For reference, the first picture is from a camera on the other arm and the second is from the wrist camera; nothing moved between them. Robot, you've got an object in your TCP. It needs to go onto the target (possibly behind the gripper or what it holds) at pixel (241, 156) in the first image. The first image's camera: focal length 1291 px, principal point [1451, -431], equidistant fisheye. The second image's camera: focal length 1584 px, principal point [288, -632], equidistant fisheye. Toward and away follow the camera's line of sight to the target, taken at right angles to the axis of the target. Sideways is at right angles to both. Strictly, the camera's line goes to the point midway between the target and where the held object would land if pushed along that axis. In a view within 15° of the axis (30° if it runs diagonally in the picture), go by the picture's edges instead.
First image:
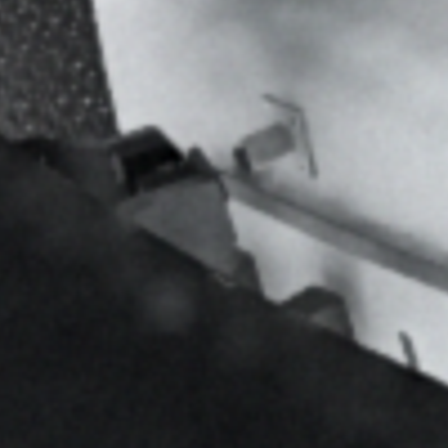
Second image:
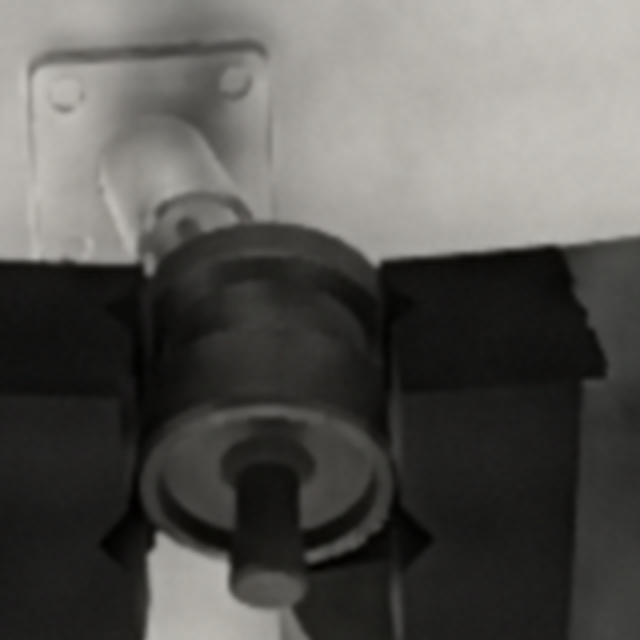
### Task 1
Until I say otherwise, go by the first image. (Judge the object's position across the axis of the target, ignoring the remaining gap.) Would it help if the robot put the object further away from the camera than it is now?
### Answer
Yes
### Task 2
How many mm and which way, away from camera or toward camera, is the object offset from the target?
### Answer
1.6 mm toward the camera.
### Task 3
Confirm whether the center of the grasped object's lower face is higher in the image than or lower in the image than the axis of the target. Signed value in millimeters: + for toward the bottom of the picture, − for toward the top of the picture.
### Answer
0.9
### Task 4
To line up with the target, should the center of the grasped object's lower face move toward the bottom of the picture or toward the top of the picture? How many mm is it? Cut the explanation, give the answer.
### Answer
up, 0.9 mm
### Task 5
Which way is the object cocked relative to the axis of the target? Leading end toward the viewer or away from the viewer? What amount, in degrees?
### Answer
toward, 18°
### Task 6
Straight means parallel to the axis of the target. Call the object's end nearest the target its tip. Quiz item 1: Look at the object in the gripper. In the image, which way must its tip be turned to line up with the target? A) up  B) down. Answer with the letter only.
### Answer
B
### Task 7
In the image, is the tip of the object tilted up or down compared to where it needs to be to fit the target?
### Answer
up
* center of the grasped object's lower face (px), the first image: [212, 173]
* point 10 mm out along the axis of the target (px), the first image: [211, 169]
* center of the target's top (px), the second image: [195, 244]
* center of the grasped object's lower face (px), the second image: [265, 312]
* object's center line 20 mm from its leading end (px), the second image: [267, 559]
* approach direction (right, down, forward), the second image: [-0.25, 0.14, 0.96]
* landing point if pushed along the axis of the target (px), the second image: [224, 243]
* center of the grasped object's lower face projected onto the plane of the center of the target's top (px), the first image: [245, 159]
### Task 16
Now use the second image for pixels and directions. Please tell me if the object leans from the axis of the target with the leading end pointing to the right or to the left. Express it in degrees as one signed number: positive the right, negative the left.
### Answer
18
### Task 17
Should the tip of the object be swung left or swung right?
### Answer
It should be swung left.
